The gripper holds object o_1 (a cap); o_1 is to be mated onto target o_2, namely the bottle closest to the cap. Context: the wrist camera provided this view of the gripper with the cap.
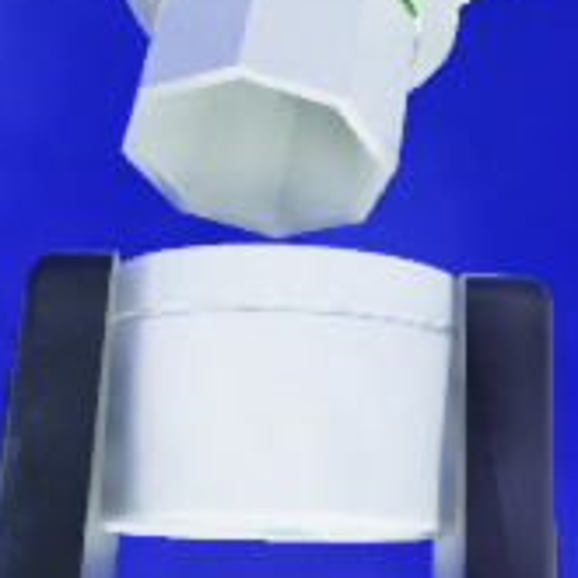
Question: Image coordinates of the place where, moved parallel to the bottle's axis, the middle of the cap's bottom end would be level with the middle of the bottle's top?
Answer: [311, 165]

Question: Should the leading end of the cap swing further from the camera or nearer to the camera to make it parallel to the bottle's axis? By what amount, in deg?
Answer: Further, 19.0 degrees

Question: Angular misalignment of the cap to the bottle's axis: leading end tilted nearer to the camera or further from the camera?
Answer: Nearer

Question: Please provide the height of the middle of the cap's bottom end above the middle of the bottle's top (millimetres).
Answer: 12.6 mm

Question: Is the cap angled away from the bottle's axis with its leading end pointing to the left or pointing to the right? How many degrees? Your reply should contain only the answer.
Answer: Left, 7.8 degrees

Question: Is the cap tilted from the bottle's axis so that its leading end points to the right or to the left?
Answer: Left

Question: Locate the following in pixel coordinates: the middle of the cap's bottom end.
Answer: [290, 284]

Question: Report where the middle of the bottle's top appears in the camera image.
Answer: [258, 158]

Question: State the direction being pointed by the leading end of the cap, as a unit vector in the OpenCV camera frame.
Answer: [0.02, -0.98, 0.22]

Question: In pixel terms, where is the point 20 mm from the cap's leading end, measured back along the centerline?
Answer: [281, 524]

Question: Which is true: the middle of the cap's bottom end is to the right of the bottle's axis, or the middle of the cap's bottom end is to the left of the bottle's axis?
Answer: Right

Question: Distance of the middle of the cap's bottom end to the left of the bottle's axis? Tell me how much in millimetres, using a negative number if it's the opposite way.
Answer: -4.7

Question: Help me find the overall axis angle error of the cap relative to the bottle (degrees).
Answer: 20.5 degrees
